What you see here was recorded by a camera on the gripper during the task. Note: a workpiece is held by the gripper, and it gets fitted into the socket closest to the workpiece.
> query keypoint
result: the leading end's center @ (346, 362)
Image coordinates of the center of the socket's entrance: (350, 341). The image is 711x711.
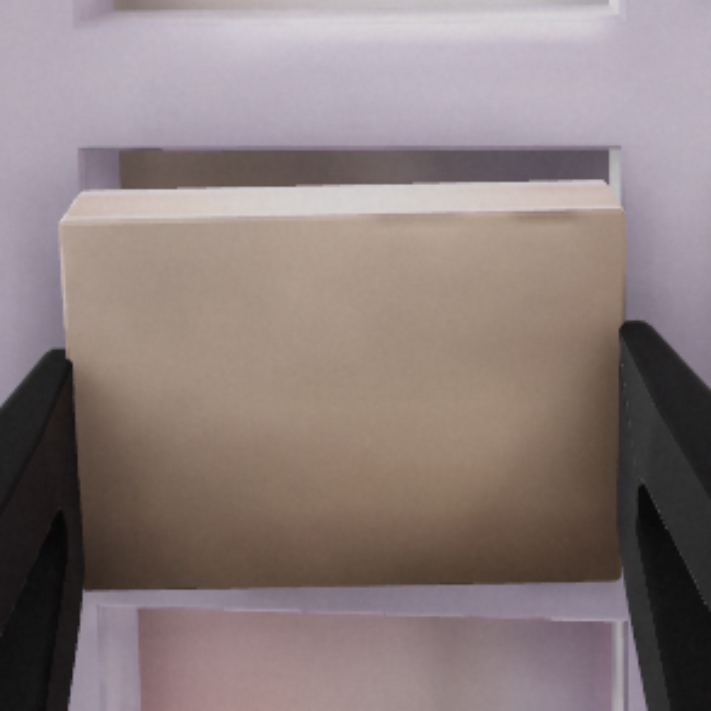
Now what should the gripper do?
Swing the workpiece's back end 6° left and 2° toward the camera, pivoting on its leading end. Then push it straight in.
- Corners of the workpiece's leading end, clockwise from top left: (78, 189), (607, 178), (604, 529), (98, 538)
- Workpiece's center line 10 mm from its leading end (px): (345, 406)
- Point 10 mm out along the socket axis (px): (340, 375)
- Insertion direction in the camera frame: [0.10, -0.10, 0.99]
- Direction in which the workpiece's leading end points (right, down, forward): [0.01, -0.17, 0.99]
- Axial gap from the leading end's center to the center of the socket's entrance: 5.5 mm
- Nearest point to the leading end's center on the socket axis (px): (345, 359)
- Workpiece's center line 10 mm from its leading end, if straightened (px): (335, 399)
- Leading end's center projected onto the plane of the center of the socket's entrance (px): (352, 345)
